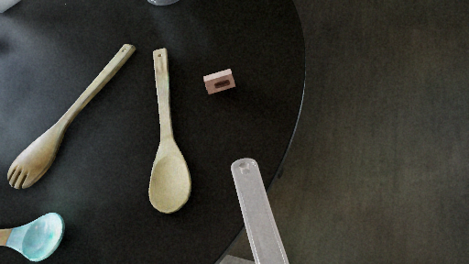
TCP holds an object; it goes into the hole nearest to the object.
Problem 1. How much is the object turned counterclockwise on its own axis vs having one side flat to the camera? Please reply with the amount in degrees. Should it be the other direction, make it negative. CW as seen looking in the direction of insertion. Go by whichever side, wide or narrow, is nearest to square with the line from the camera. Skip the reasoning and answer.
-5

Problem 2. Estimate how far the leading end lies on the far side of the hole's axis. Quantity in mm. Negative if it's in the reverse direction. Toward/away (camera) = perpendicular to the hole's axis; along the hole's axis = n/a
0

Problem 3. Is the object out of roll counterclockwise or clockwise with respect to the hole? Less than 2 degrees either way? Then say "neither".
Clockwise
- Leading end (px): [242, 160]
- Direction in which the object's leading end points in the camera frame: [-0.12, -0.43, 0.90]
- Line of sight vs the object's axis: 32 degrees
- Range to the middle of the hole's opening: 48.7 cm
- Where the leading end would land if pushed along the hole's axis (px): [221, 84]
